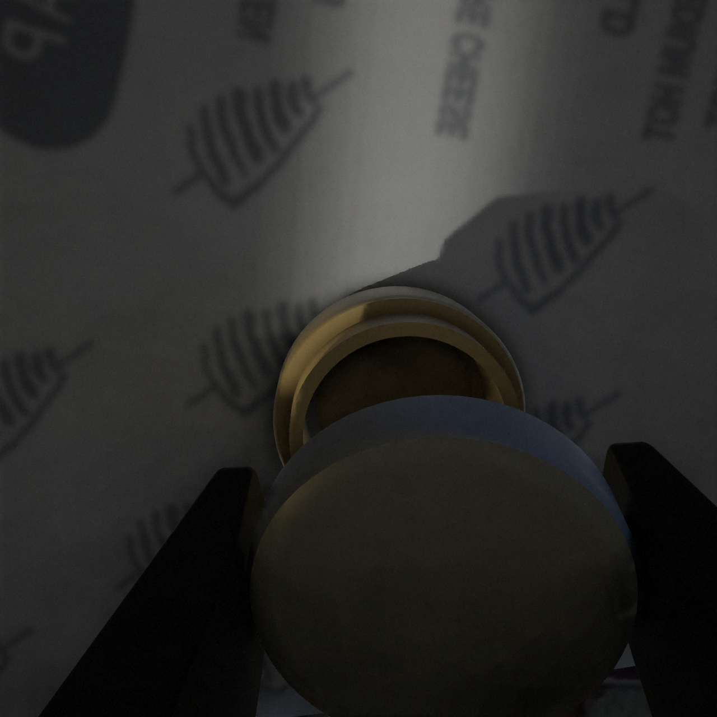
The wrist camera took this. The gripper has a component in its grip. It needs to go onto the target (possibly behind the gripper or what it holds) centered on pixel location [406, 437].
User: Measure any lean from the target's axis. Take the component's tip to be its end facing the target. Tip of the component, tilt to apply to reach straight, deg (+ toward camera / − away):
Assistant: -6°
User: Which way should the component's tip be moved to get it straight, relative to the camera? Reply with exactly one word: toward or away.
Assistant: away
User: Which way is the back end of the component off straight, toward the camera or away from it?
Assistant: Away from the camera, by 6°.
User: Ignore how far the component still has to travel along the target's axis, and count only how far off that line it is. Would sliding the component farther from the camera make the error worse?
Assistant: Yes
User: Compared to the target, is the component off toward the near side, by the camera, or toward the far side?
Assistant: Toward the far side, 3.9 mm.
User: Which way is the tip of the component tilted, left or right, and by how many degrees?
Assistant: Right, 9 degrees
